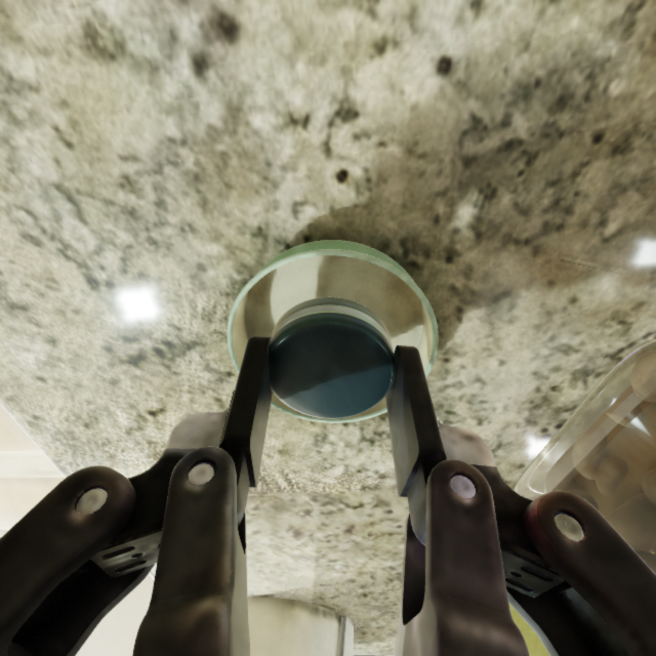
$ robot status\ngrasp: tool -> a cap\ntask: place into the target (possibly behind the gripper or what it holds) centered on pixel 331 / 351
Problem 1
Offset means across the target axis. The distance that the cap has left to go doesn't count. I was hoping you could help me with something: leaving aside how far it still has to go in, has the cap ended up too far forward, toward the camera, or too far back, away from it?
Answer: forward
